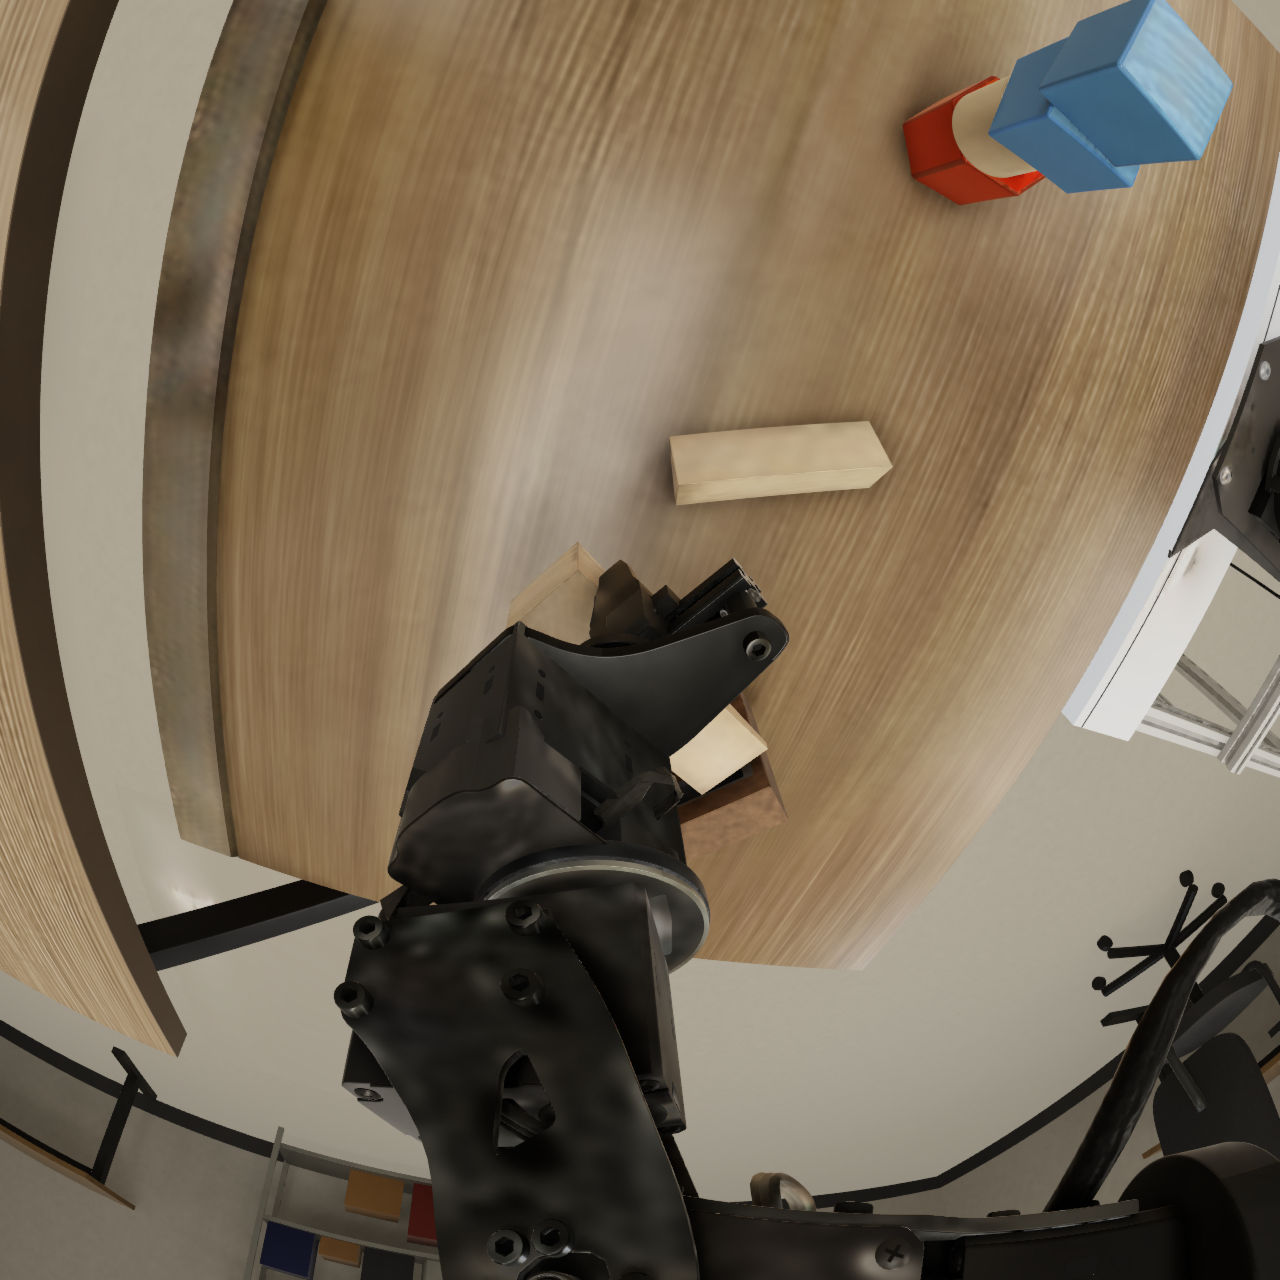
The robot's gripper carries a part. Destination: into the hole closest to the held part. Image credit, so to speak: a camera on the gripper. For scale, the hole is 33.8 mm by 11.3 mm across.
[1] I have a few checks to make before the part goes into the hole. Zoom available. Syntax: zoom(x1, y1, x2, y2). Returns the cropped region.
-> zoom(470, 430, 880, 840)
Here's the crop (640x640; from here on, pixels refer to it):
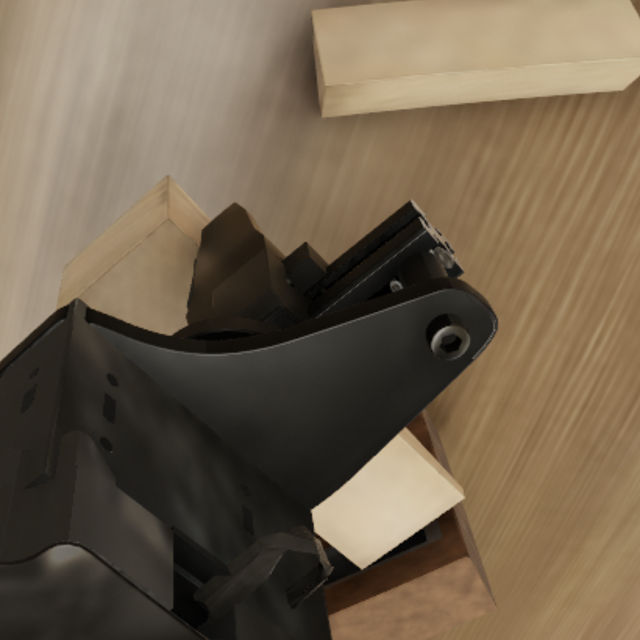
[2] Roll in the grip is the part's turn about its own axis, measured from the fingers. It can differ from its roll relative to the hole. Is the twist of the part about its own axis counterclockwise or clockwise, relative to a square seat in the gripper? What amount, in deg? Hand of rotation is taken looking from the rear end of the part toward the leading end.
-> 0°
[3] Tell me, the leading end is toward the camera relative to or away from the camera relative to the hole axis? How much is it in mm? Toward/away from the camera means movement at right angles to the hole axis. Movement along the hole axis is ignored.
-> toward, 12.0 mm
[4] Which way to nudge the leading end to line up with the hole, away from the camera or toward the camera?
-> away
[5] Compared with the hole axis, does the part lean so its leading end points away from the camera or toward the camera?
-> toward
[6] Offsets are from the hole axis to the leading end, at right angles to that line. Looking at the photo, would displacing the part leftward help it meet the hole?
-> Yes
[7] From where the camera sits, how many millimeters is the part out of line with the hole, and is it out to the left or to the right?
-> 13.6 mm, to the right
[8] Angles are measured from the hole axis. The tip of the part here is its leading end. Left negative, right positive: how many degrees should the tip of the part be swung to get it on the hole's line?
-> -13°
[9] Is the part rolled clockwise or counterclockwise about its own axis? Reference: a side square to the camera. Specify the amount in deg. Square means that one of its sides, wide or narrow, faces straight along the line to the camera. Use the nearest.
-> clockwise, 21°
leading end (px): [413, 531]
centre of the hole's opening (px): [356, 554]
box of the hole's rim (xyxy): [289, 510, 427, 599]
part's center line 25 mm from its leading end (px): [341, 463]
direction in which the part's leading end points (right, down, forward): [0.66, 0.65, 0.37]
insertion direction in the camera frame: [0.47, 0.77, 0.44]
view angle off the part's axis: 55°
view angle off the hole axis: 50°
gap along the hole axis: 7.1 mm
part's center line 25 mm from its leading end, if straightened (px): [366, 450]
